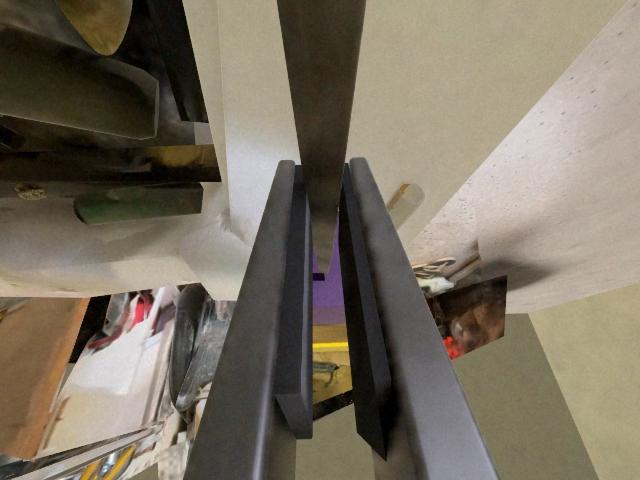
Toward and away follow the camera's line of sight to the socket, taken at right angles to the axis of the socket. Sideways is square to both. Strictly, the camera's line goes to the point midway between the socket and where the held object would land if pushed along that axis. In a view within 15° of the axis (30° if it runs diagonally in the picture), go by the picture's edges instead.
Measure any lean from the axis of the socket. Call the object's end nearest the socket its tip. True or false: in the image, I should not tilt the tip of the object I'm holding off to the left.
False

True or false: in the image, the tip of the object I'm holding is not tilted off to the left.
True

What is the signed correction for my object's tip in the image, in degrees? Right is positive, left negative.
-5°

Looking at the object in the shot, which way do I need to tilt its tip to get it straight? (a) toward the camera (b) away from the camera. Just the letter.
a

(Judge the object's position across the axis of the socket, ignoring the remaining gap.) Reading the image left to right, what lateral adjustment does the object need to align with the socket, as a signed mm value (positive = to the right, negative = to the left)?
-1.9 mm

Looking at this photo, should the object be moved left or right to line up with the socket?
It should be moved left.

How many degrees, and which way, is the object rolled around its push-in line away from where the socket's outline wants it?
11° clockwise.

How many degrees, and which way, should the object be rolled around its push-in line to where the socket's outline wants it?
11° counterclockwise.

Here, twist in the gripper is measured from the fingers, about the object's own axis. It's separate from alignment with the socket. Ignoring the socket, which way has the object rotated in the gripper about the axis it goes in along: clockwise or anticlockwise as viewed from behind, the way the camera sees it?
clockwise
